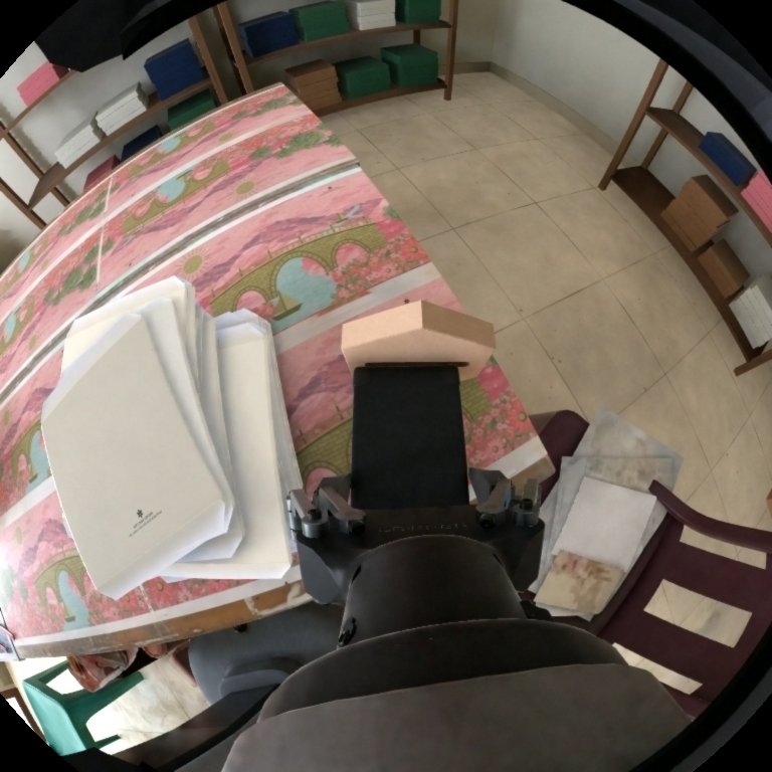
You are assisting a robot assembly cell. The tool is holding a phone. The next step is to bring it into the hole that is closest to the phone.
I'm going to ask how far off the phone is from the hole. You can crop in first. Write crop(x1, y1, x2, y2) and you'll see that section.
crop(280, 310, 510, 540)
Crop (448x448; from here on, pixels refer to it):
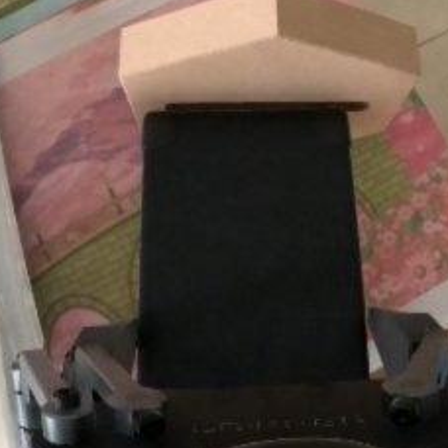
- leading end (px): (245,110)
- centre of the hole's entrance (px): (267,106)
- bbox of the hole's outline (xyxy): [162, 101, 372, 113]
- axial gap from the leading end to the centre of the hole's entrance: 0.2 cm
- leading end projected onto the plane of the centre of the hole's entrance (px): (245,106)
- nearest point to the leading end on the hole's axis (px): (268,110)

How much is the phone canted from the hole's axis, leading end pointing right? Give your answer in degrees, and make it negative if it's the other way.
-1

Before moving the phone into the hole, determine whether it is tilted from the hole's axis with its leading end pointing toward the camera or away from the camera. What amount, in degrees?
away, 9 deg

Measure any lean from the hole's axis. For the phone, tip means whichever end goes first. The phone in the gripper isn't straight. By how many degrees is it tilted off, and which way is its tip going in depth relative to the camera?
9°, tip away from the camera
